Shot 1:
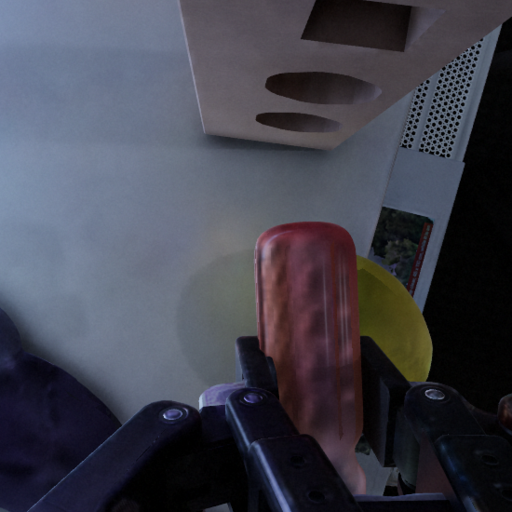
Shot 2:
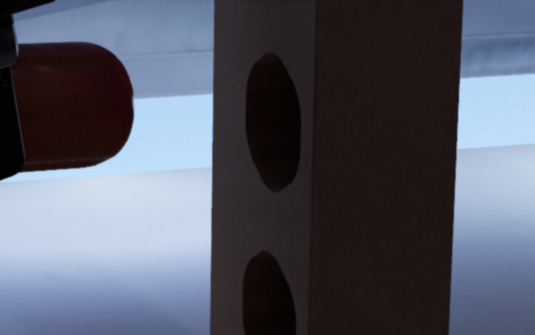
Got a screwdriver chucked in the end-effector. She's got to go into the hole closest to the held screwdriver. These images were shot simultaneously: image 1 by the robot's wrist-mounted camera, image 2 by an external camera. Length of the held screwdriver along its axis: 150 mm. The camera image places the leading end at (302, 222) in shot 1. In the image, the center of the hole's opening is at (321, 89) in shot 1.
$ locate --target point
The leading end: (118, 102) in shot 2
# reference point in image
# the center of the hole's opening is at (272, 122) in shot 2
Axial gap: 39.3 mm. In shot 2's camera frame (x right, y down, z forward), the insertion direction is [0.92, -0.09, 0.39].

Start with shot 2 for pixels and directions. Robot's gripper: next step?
Tilt the screwdriver's tail end 12° away from the viewer, pivoting on its leading end. Move the screwdriver 7.6 mm toward the bottom of the picture. Then push it straight in.
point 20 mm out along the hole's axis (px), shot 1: (310, 158)
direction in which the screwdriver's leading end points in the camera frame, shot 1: [-0.05, -1.00, -0.01]
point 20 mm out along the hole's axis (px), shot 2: (195, 129)
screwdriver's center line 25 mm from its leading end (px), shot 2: (23, 108)
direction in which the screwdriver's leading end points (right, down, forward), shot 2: [0.82, -0.07, 0.57]
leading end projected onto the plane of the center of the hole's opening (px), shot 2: (271, 91)
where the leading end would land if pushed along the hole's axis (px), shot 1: (323, 82)
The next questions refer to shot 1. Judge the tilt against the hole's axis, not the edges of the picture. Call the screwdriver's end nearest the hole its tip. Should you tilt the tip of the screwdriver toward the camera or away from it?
toward
